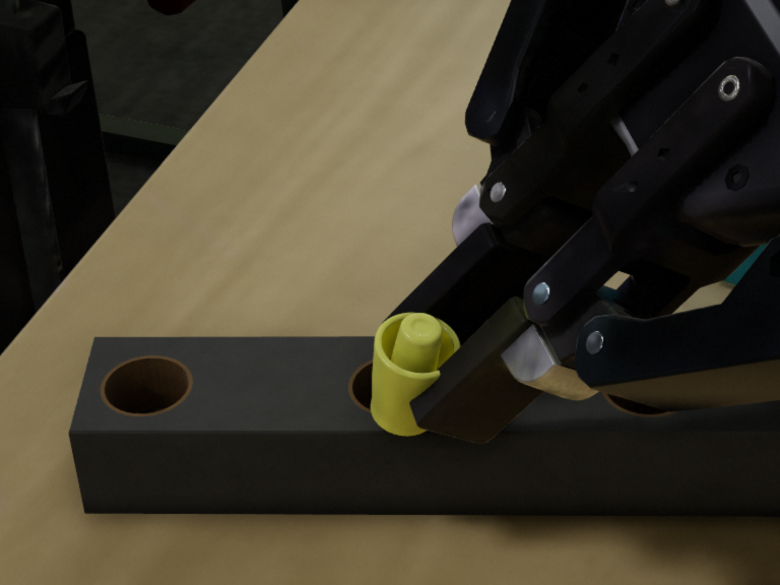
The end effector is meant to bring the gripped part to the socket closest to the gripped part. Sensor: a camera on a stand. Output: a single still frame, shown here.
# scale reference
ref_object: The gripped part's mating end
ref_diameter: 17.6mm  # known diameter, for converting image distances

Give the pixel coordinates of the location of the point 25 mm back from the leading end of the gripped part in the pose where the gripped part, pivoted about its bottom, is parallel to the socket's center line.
(398, 322)
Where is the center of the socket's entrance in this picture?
(394, 385)
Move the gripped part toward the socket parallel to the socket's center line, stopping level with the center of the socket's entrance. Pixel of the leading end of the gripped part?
(404, 424)
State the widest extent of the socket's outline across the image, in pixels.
85 px
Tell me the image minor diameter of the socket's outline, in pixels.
56 px
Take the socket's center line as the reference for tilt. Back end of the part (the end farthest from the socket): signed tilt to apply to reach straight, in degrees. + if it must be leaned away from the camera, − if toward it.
10°
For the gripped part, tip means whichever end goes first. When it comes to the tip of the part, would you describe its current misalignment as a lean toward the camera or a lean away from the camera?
Away
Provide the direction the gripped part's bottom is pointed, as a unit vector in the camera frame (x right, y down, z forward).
[-0.13, 0.66, 0.73]
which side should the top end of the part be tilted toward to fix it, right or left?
left
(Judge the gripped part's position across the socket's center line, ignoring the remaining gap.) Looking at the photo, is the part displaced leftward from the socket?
No
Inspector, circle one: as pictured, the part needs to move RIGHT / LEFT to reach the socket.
Left
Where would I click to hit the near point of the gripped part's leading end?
(403, 436)
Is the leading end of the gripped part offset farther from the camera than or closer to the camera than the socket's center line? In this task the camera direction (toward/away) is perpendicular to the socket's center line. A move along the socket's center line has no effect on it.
Closer
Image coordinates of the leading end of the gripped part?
(403, 409)
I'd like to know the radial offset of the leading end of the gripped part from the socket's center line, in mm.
13.5 mm
